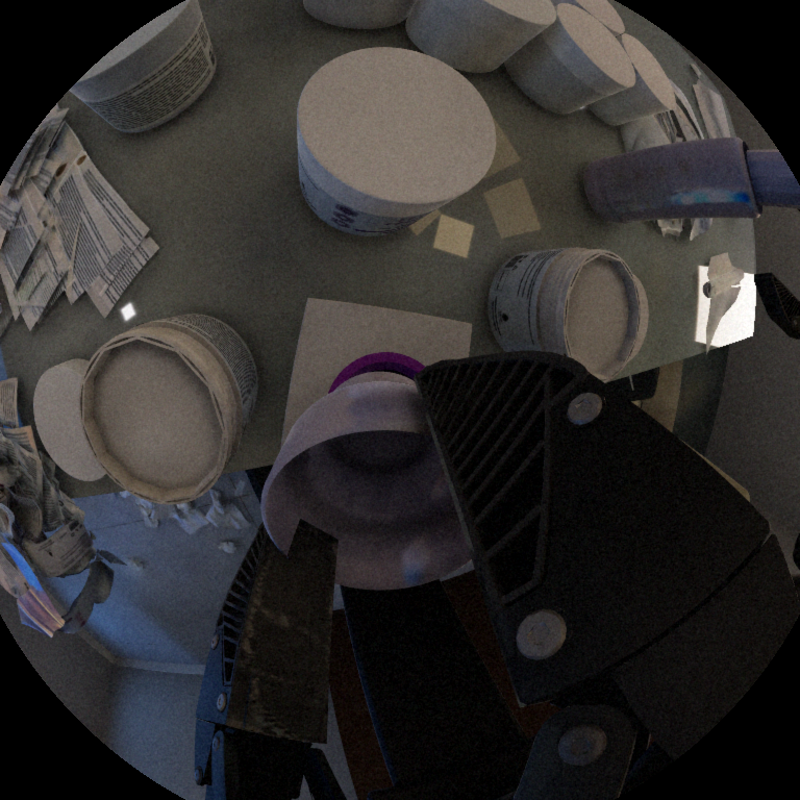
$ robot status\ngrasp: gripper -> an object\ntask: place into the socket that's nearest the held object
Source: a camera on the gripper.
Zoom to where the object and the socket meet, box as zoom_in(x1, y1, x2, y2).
zoom_in(190, 330, 520, 660)
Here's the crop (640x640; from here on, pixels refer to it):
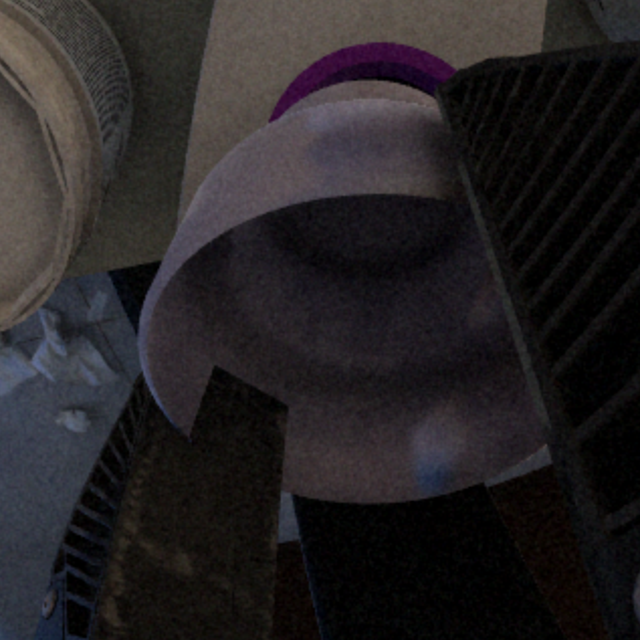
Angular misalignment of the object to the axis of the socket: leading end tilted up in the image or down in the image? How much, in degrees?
up, 28°
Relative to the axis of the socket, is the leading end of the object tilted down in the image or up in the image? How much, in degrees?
up, 28°
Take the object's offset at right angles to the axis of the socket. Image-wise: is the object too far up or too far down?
Too far down
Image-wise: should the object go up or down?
Up
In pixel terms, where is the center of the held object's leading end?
(367, 181)
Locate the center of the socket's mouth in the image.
(380, 160)
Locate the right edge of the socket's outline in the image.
(479, 160)
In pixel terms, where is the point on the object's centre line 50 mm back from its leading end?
(374, 358)
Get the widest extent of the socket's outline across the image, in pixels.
198 px
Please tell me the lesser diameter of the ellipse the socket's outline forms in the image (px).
197 px
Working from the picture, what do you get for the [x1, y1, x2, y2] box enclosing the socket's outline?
[281, 61, 479, 259]
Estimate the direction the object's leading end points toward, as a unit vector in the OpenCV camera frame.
[-0.07, -0.43, 0.90]
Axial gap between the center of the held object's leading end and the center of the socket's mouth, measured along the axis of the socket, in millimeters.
Unclear from nearly end-on: probably 12 to 28 mm. A look from the side would help.
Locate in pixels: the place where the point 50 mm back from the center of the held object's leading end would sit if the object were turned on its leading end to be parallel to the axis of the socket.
(368, 193)
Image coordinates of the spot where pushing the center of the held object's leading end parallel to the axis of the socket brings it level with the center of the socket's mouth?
(367, 179)
